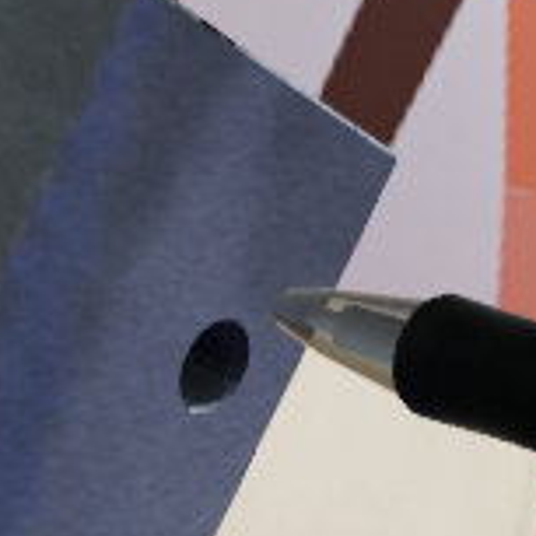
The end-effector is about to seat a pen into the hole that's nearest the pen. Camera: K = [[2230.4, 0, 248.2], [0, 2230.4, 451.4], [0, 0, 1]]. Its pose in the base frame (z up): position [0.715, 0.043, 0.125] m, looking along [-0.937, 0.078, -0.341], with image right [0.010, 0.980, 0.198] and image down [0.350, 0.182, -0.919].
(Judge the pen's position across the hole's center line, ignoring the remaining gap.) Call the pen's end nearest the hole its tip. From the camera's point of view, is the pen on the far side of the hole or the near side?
The near side
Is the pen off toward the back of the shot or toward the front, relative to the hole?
Toward the front
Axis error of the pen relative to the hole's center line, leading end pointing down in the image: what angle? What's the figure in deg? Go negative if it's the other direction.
+6
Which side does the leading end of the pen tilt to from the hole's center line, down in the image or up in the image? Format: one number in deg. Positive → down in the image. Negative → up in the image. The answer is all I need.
+6
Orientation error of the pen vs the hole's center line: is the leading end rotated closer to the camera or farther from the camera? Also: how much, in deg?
farther, 2°
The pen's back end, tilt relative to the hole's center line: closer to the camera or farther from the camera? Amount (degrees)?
closer, 2°
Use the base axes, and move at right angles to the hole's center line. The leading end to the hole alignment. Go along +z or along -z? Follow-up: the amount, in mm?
-z, 8.4 mm
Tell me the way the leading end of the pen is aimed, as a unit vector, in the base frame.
[-0.68, -0.73, -0.11]
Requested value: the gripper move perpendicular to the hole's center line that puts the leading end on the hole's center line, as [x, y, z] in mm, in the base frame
[0.1, -0.1, -8.4]
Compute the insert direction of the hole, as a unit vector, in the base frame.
[-0.69, -0.73, 0.00]
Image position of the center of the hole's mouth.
x=215, y=366
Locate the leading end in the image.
x=286, y=308
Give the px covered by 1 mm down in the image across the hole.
10.3
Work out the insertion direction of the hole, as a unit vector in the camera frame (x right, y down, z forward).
[-0.72, -0.37, 0.59]
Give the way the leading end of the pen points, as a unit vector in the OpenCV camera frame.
[-0.74, -0.27, 0.62]
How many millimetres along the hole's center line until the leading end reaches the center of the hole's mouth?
7.0 mm
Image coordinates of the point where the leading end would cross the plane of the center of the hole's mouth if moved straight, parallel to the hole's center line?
x=233, y=284
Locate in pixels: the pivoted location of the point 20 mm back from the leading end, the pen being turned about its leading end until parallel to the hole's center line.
x=450, y=384
